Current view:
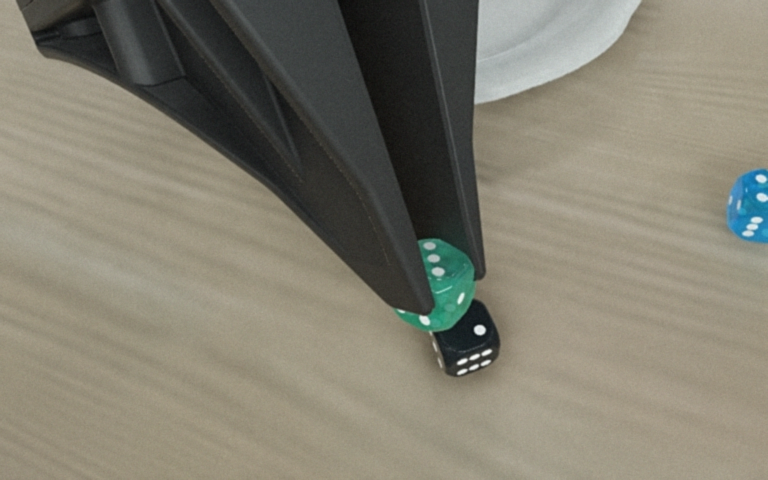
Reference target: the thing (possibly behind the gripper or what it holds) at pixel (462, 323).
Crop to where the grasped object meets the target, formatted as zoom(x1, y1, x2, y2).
zoom(330, 190, 540, 400)
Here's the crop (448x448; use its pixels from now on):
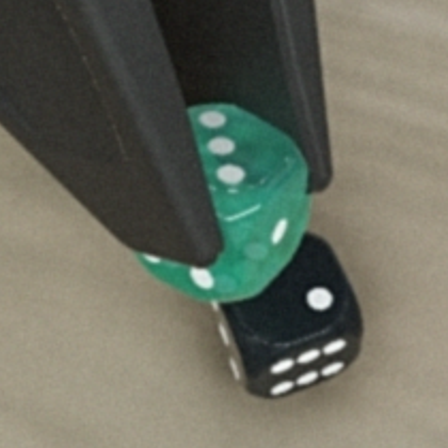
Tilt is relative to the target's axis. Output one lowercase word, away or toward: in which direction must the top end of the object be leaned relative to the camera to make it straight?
toward
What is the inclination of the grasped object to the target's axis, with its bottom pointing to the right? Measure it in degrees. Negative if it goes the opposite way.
-5
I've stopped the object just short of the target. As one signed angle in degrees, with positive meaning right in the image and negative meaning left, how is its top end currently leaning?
5°
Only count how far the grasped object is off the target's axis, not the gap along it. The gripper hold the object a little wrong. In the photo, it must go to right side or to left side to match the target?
Right side
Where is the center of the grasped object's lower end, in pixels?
(214, 255)
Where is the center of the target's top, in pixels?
(282, 284)
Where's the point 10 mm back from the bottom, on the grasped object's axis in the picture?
(219, 178)
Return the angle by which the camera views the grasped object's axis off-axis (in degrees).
47
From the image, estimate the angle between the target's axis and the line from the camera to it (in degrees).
26
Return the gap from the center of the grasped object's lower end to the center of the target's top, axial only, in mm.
11
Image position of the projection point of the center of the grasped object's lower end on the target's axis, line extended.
(283, 235)
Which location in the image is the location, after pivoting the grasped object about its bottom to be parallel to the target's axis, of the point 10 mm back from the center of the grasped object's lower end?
(211, 206)
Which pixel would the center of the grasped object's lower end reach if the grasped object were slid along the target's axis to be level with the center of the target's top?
(218, 303)
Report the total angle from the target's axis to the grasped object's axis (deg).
20
